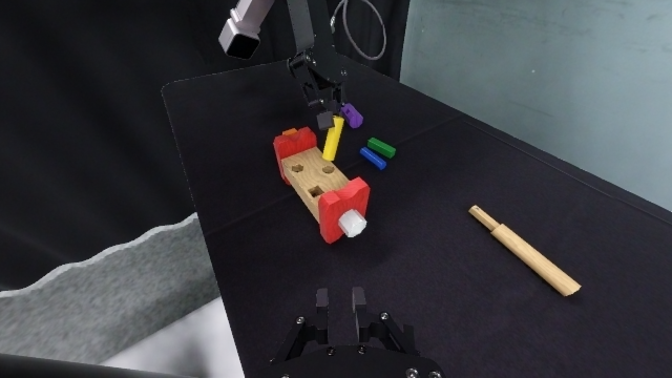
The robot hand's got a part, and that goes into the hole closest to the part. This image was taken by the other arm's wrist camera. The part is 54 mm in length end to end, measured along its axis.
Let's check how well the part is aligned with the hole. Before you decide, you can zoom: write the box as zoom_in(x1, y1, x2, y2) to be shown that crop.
zoom_in(260, 110, 370, 220)
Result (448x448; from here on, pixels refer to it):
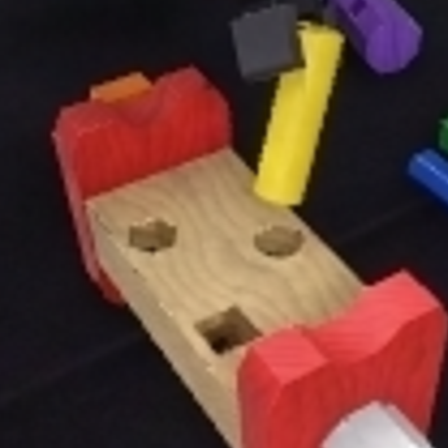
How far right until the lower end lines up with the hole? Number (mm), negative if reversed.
+0.1
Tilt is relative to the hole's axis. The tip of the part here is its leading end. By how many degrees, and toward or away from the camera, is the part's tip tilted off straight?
21.2 degrees, toward the camera.
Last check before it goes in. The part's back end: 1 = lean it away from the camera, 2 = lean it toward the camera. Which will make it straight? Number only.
2
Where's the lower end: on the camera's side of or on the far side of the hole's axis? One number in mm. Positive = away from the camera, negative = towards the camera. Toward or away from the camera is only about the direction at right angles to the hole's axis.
+3.1
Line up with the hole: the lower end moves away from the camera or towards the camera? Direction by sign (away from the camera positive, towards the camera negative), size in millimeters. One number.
-3.1
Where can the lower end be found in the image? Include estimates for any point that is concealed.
[277, 197]
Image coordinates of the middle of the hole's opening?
[278, 241]
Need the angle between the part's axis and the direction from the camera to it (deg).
71.7°
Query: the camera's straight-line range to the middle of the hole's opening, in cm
29.0 cm
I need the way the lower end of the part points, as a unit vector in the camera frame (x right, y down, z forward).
[-0.24, 0.87, 0.43]
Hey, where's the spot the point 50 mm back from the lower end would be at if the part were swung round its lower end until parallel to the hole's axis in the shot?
[275, 60]
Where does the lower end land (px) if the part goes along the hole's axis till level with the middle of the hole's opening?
[278, 234]
